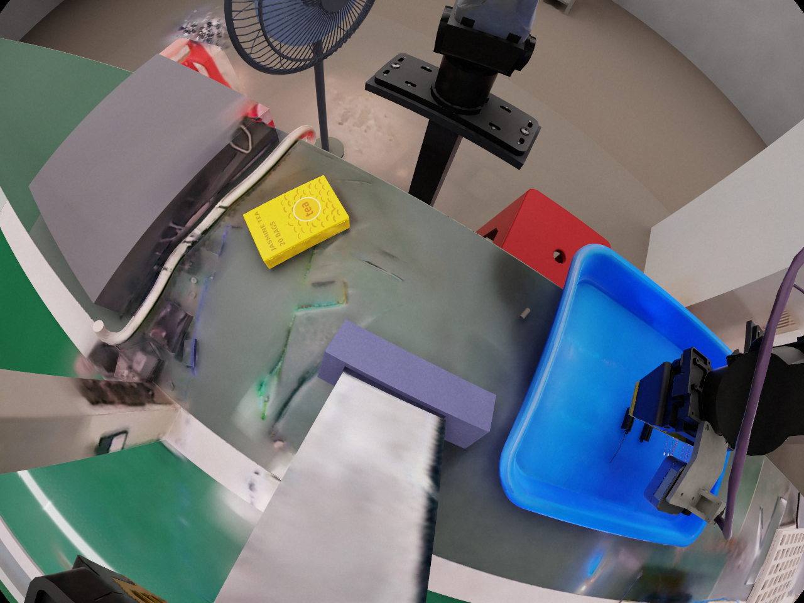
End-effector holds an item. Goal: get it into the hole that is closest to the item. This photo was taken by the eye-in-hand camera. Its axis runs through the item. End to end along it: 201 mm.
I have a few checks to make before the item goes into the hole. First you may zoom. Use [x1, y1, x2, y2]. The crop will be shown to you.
[240, 253, 590, 603]
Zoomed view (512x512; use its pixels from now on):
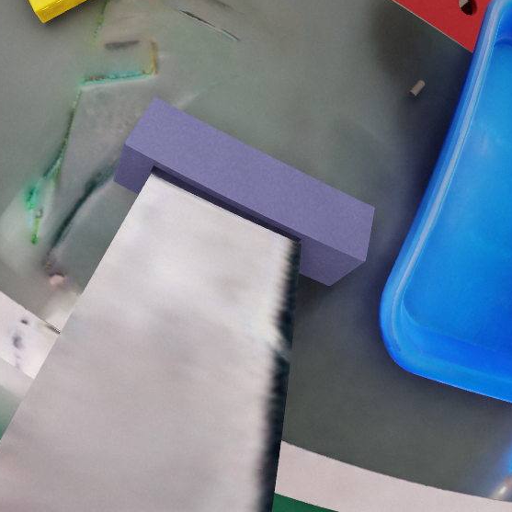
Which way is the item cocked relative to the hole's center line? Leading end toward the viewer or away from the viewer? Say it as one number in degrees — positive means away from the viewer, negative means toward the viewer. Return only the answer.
19
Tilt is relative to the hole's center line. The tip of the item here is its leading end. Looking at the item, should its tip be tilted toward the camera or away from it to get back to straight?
toward
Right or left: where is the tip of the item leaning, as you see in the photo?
left
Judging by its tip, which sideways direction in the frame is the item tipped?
Left
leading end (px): (225, 214)
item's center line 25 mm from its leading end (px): (214, 248)
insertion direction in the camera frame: [0.31, -0.59, 0.74]
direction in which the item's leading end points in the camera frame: [0.16, -0.35, 0.92]
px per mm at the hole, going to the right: 2.1
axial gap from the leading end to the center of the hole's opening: 4.1 mm
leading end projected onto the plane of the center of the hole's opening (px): (227, 207)
